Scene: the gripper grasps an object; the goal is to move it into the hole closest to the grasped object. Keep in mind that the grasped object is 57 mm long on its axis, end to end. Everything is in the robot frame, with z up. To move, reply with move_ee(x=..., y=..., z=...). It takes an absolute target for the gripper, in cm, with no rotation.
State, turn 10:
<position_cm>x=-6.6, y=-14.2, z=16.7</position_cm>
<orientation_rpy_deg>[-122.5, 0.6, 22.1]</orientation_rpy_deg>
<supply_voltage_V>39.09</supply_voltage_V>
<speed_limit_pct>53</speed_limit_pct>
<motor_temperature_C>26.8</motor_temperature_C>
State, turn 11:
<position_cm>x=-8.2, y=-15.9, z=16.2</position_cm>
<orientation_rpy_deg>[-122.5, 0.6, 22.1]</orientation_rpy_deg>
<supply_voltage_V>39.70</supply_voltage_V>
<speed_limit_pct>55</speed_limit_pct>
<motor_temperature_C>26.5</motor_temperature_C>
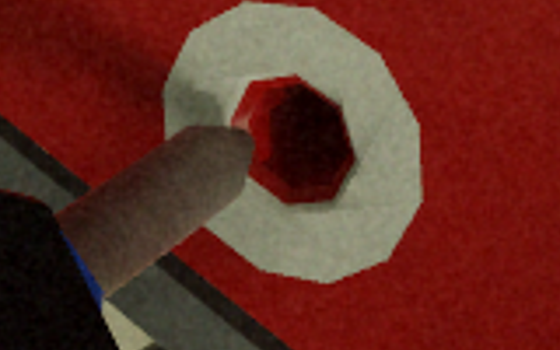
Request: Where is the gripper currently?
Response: x=-8.2, y=-15.9, z=16.2
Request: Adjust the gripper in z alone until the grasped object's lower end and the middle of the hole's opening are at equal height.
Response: move_ee(x=-8.2, y=-15.9, z=16.0)
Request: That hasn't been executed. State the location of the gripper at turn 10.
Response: x=-6.6, y=-14.2, z=16.7
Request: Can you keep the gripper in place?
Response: move_ee(x=-8.2, y=-15.9, z=16.2)
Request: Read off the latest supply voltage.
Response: 39.70 V
